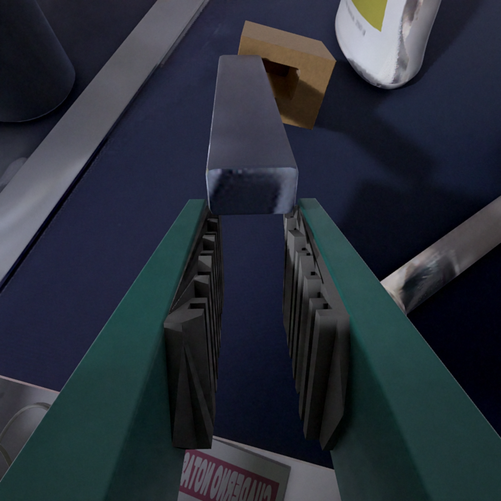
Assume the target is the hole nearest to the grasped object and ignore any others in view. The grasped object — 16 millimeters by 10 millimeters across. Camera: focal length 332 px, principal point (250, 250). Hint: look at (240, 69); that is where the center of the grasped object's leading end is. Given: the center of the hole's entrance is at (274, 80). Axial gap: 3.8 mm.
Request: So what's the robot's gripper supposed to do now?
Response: Swing the grasped object's tail end 4.1° left, pivoting on its leading end. Twist it 12.7° clockwise, as seen from its tail end. Shift the grasped object 13 mm right and 5 mm down in the image. Then push it straight in.
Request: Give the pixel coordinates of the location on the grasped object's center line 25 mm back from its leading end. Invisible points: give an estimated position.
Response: (242, 87)
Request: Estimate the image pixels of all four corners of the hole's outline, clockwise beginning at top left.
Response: (255, 57), (301, 69), (292, 101), (248, 90)
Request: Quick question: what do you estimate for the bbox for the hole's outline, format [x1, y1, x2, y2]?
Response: [248, 57, 301, 101]
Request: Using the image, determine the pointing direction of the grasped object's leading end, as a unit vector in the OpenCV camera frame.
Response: [-0.05, -0.65, 0.76]
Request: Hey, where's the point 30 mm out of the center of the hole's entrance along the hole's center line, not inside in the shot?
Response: (277, 104)
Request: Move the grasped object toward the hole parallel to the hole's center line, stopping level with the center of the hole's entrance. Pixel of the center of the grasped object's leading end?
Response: (240, 66)
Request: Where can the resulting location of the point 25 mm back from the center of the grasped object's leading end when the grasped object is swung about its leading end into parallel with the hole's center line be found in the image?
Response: (236, 87)
